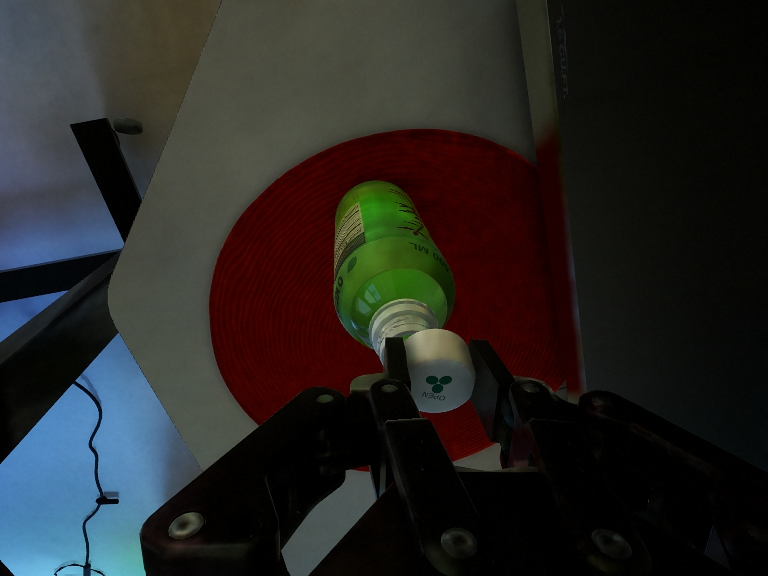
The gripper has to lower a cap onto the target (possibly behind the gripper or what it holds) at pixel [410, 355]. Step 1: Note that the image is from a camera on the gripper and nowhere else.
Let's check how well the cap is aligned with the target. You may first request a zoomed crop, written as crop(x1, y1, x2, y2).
crop(350, 280, 500, 430)
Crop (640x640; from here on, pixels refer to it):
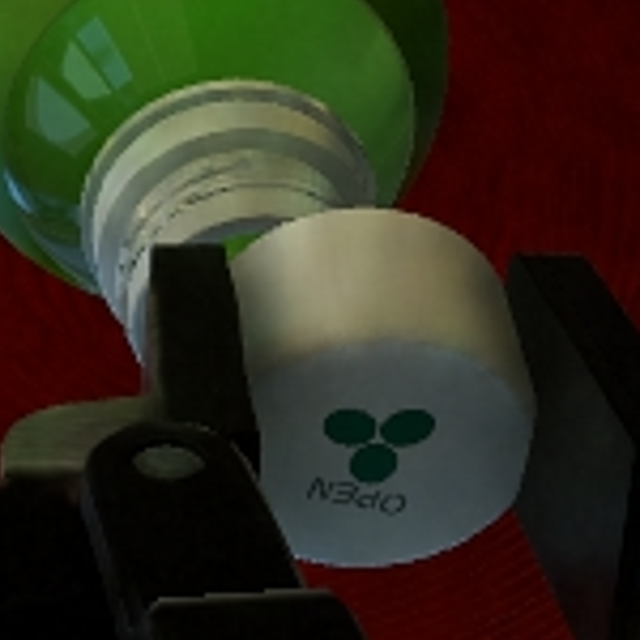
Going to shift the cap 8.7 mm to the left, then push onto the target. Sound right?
Not yet. Tilt the cap's rear end 5° to the right and 5° toward the viewer, pivoting on its leading end. Then make that move, and slide it straight on.
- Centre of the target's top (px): (256, 323)
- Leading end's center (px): (350, 326)
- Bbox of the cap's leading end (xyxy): [194, 201, 506, 439]
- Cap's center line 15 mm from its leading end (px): (371, 438)
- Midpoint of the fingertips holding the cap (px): (357, 349)
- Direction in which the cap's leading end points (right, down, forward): [-0.03, -0.53, 0.85]
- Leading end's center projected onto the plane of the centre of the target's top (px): (340, 294)
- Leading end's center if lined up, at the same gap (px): (265, 355)
